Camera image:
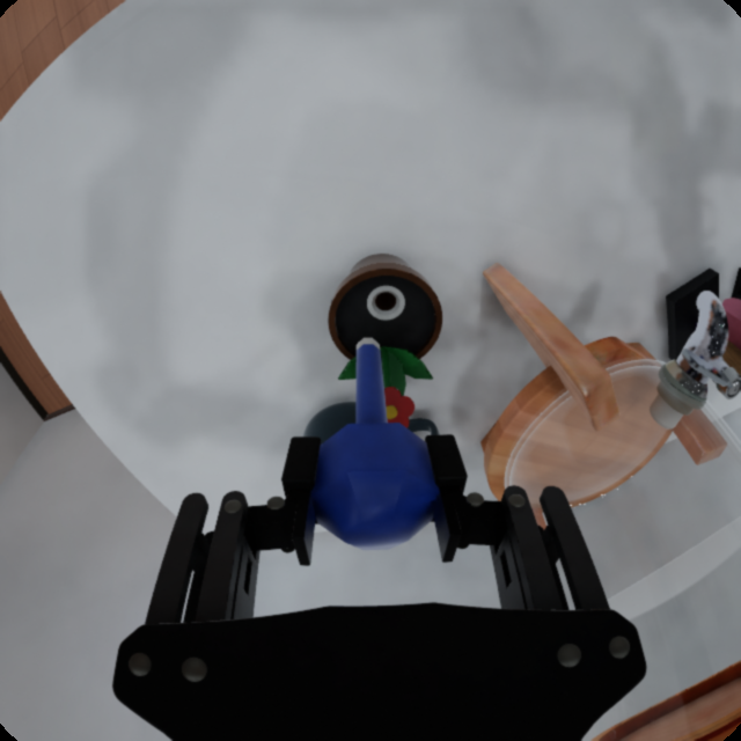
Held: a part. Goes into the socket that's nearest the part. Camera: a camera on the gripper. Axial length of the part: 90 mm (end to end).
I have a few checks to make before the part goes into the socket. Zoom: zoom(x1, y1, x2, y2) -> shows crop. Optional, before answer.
zoom(310, 240, 500, 430)
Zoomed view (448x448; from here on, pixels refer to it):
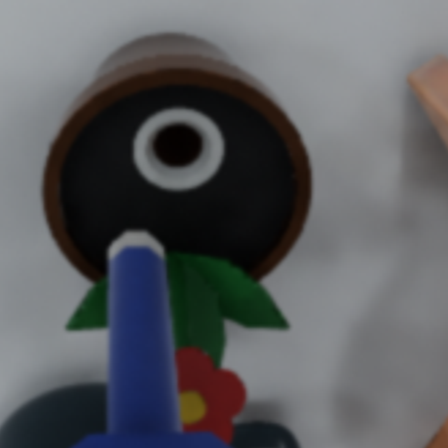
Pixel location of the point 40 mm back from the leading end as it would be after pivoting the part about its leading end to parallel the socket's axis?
(138, 394)
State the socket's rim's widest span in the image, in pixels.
61 px
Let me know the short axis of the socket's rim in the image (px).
55 px
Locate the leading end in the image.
(135, 250)
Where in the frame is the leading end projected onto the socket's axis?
(193, 270)
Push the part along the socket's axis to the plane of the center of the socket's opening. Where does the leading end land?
(133, 133)
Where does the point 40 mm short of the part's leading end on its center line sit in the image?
(142, 391)
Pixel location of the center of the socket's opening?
(178, 150)
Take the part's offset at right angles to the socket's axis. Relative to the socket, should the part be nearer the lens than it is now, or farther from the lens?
Farther
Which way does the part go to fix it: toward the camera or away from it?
Away from the camera, 5.2 mm.
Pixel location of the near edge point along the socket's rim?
(176, 121)
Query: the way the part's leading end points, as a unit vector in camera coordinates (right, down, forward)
[-0.03, -0.57, 0.82]
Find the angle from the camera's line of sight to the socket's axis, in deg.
25°
